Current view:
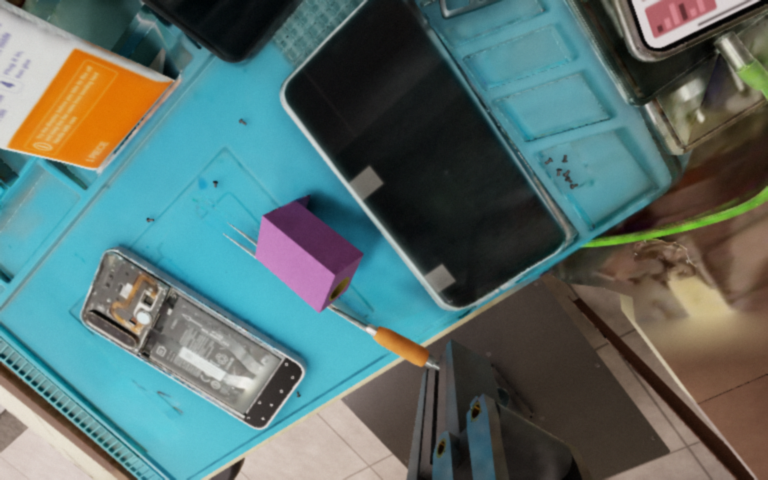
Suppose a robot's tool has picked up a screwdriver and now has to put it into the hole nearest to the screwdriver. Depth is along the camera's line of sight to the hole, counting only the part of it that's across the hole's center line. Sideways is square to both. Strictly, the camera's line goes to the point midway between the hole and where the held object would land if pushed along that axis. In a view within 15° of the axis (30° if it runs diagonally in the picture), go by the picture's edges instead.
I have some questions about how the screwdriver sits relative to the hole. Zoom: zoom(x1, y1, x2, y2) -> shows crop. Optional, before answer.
zoom(290, 250, 410, 370)
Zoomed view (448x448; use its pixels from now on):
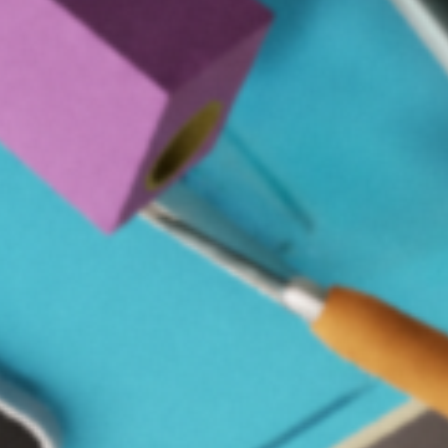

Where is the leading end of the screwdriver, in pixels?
(155, 216)

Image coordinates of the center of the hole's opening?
(184, 145)

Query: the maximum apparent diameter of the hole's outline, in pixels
97 px

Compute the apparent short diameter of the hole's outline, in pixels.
23 px

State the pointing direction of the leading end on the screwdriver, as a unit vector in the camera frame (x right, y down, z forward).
[-0.87, -0.49, -0.04]

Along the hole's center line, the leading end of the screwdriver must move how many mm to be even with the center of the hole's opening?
3 mm

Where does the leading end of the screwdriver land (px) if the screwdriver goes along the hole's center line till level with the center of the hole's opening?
(137, 201)

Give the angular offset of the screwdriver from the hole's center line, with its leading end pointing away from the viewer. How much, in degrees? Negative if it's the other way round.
-13

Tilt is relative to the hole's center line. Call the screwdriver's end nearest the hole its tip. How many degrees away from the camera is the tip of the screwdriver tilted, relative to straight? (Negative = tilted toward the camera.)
-13°

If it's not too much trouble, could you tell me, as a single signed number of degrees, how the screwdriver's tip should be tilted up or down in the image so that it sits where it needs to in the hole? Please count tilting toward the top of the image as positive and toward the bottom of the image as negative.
+11°

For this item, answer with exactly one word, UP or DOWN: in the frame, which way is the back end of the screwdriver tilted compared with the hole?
UP
